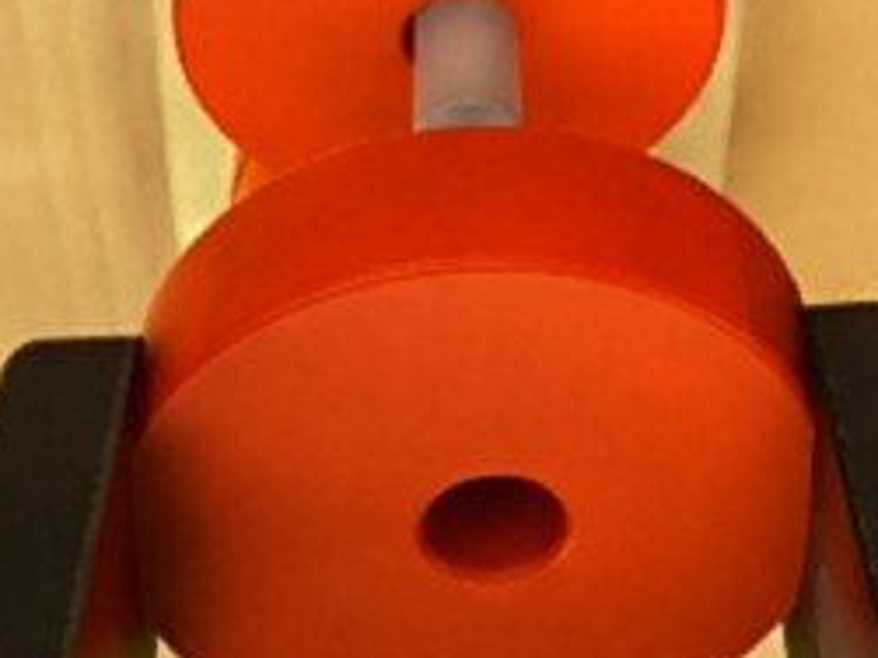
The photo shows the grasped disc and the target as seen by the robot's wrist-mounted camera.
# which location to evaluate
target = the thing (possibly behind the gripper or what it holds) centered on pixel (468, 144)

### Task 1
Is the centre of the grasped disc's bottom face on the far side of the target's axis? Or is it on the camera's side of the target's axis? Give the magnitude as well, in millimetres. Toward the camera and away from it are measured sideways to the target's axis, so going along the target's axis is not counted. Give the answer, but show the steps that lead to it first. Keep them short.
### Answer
Leading end at (479, 379), target at (468, 144)
Gap along the axis ≈ 19.7 mm
Pushed straight on, it lands at (472, 121)
Its miss has a component of 23.0 px towards the camera
Scale that way ≈ 11.21 px/mm
Offset = 23.0 / 11.21 = 2.1 mm
So: camera's side, 2.1 mm
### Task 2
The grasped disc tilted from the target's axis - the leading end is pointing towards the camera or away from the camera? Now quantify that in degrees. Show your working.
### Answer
Leading end at (479, 379)
10 mm back along its center line: (480, 526)
If it were straight, that would be at (482, 538)
The difference has a component of 11.3 px towards the camera
At about 11.53 px/mm, that's 11.3 / 11.53 = 1.0 mm
Its back end leans asin(1.0 / 10) = 6° that way, so its leading end points away from the camera
So: away, 6°
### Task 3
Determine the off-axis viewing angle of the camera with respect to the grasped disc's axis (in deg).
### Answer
47°
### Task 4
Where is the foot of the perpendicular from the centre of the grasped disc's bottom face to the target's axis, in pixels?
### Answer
(474, 402)
